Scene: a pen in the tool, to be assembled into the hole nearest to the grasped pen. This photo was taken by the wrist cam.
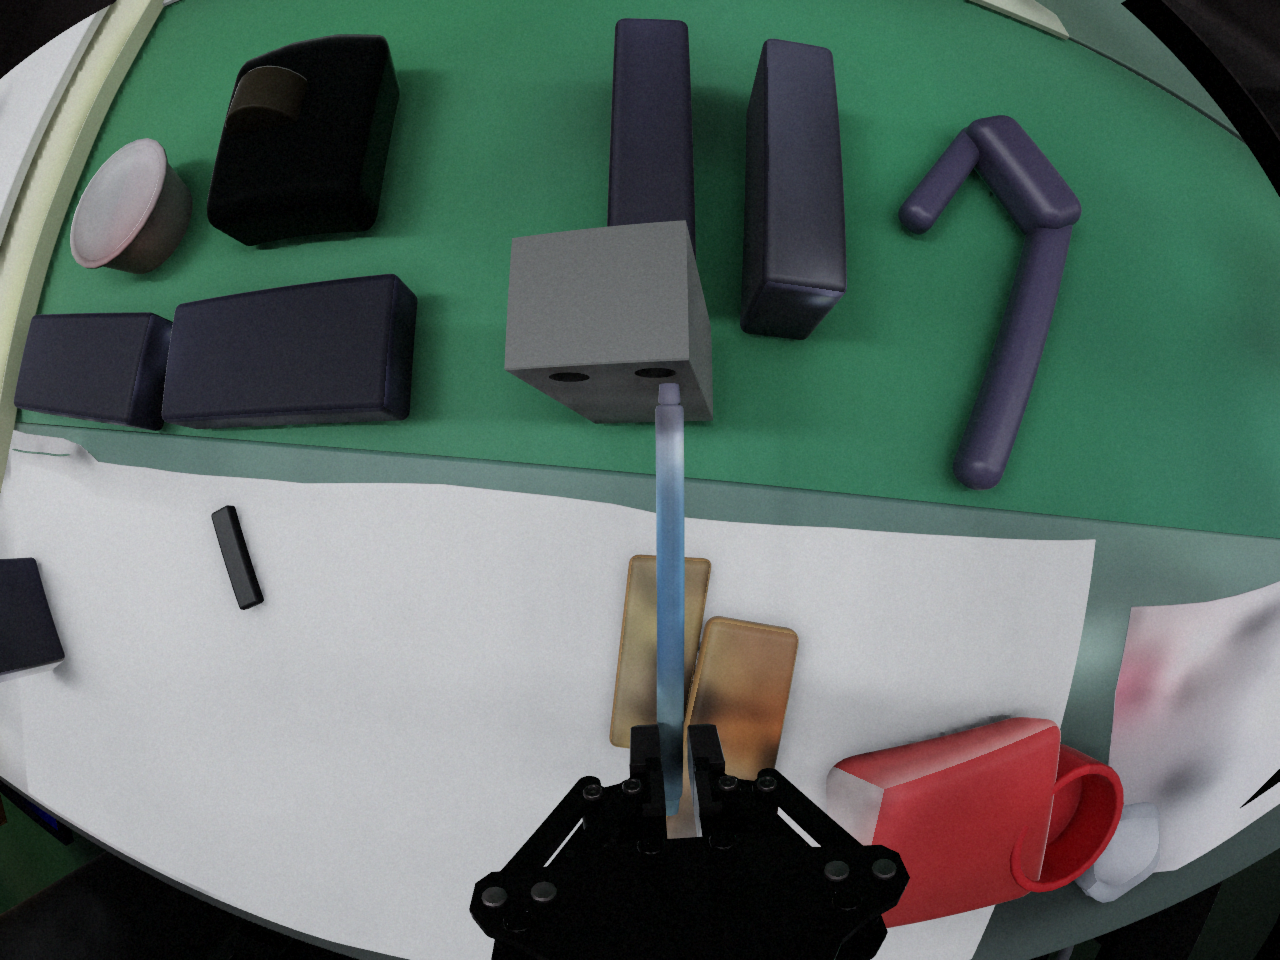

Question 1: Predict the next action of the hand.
Tilt the pen's back end 3.4° towards the camera, pivoting on its leading end. Move the pen 3.9 mm left and 3.5 mm away from the camera. Then slide it straight in.
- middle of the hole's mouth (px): [655, 373]
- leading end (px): [669, 384]
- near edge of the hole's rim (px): [655, 367]
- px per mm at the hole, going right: 3.4
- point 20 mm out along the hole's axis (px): [655, 440]
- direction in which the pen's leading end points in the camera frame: [-0.01, -1.00, 0.00]
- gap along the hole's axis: 4.3 mm
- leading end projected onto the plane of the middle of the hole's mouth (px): [669, 370]
